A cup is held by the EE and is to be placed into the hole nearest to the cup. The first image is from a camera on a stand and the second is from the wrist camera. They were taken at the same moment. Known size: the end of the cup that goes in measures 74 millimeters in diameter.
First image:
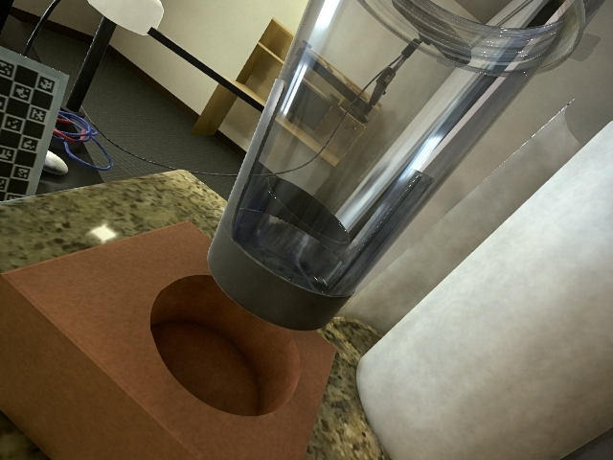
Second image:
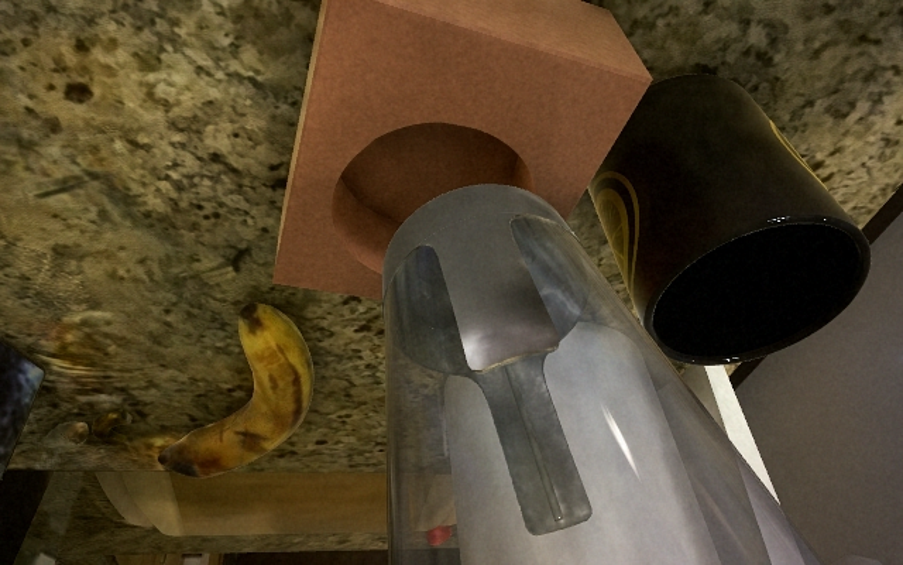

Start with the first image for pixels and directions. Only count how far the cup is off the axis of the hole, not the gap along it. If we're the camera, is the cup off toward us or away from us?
away from us
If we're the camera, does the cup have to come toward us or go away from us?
toward us
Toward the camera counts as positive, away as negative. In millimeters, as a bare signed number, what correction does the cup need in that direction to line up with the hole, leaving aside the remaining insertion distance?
12.8
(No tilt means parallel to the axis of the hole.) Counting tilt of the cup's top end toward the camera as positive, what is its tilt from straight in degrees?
-3°
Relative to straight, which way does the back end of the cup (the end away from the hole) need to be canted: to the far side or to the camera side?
Camera side
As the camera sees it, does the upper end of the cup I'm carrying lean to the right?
No
